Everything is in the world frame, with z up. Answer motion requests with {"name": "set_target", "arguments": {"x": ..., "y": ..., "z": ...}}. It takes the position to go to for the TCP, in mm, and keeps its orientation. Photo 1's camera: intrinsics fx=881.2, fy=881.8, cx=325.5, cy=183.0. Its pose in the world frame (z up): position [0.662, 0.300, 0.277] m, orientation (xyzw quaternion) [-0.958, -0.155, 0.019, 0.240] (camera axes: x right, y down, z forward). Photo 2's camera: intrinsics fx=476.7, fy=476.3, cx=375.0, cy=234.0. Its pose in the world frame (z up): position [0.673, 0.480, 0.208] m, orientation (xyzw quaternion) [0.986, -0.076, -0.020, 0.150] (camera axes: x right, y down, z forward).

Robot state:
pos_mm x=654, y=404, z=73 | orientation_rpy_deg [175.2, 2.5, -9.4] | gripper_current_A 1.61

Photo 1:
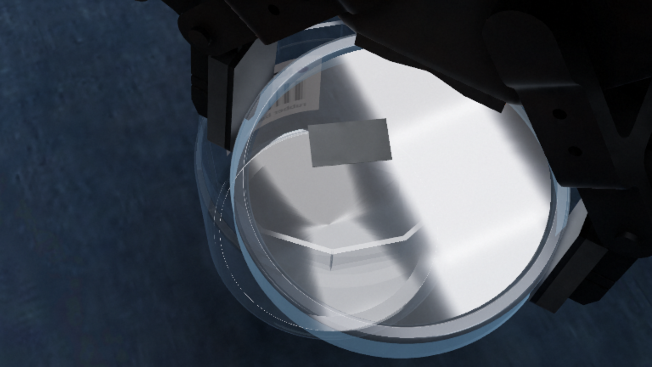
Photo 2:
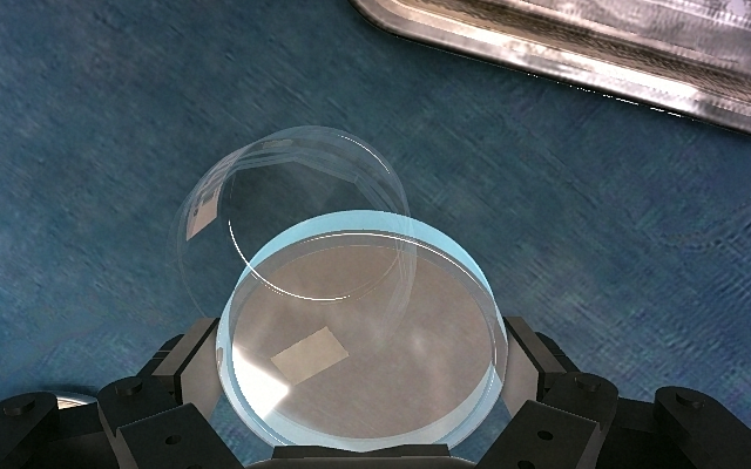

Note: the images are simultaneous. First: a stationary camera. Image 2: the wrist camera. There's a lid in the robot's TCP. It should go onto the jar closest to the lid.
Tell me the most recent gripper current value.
1.61 A
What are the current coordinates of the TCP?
x=654, y=404, z=73
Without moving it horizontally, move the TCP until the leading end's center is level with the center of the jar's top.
{"name": "set_target", "arguments": {"x": 654, "y": 404, "z": 64}}
